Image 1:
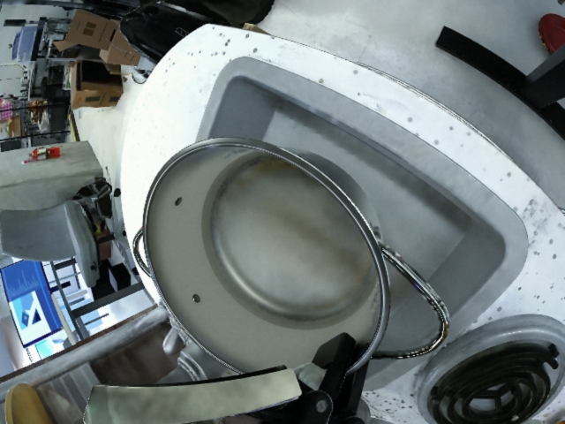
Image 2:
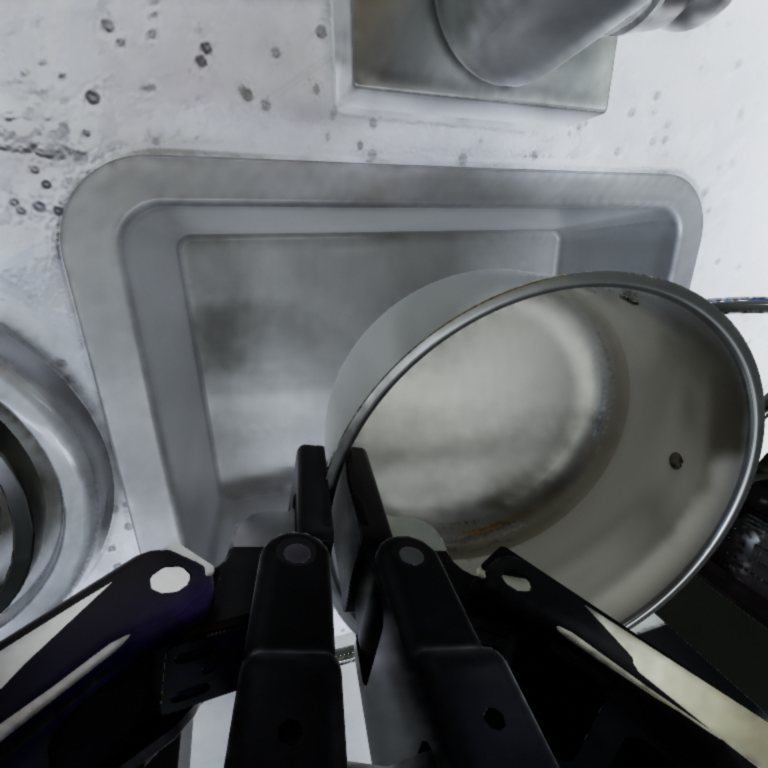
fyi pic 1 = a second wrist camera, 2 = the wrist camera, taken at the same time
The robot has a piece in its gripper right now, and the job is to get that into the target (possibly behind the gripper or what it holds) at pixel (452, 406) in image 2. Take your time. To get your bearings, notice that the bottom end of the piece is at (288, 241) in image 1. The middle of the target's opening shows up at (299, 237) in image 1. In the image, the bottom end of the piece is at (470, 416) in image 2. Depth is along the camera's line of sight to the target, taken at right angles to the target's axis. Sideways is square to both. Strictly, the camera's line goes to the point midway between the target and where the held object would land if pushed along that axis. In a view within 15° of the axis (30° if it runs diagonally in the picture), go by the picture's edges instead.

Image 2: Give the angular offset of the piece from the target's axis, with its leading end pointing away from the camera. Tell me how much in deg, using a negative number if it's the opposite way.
5
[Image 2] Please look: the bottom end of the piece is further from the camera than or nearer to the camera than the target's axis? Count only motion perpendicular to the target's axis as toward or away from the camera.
Further
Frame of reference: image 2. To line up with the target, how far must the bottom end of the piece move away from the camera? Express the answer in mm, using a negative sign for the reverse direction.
-1.3
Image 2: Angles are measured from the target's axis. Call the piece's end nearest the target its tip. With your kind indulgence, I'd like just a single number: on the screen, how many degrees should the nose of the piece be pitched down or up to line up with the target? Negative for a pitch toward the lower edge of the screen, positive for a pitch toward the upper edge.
-7°
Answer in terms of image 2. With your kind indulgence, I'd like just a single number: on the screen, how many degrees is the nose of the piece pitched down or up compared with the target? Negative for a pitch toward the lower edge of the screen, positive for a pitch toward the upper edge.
+7°
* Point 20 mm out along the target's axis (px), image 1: (284, 247)
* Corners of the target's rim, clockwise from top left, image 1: (231, 70), (515, 248), (358, 384), (182, 226)
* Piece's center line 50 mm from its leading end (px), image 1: (247, 279)
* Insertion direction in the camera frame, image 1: [0.53, -0.21, 0.82]
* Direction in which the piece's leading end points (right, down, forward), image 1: [0.41, -0.26, 0.87]
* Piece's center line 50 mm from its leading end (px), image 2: (533, 489)
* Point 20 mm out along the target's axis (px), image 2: (476, 425)
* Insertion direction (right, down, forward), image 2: [-0.32, -0.32, 0.89]
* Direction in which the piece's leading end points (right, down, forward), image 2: [-0.19, -0.37, 0.91]
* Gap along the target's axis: 12.3 mm
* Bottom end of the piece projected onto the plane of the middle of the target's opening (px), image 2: (455, 405)
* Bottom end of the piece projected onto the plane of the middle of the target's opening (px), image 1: (297, 236)
